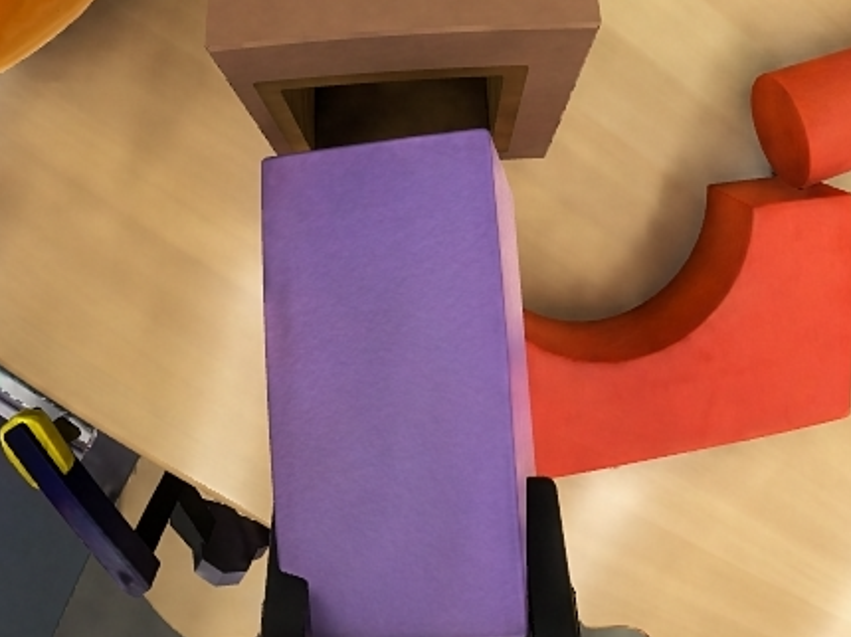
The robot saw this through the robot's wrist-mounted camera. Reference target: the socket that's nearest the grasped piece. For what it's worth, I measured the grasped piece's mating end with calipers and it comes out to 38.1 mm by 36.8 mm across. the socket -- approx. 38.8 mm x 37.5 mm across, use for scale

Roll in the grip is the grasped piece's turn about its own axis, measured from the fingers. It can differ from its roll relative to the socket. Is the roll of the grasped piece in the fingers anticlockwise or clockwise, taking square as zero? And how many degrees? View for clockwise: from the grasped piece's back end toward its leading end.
11° anticlockwise
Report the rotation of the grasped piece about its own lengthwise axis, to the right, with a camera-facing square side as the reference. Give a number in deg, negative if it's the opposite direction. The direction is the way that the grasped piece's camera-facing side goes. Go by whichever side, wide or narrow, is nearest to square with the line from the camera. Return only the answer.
-12
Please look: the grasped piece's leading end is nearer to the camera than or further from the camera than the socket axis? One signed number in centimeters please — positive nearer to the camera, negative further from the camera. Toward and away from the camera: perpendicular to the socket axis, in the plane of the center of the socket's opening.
0.71
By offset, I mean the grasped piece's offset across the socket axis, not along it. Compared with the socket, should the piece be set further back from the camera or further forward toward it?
Further back
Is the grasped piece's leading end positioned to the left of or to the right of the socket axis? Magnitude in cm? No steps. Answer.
0.03 cm left
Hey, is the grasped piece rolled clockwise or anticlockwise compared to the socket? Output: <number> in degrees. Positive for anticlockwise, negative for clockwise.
10
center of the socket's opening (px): [397, 121]
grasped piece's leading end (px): [398, 174]
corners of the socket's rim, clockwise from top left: [278, 89], [504, 75], [491, 147], [315, 159]
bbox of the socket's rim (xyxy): [278, 75, 504, 159]
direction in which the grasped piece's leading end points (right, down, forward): [-0.08, -0.99, 0.15]
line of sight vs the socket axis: 70°
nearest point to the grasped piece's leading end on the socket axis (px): [400, 185]
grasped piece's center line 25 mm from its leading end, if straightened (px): [406, 317]
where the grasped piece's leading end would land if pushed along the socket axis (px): [395, 107]
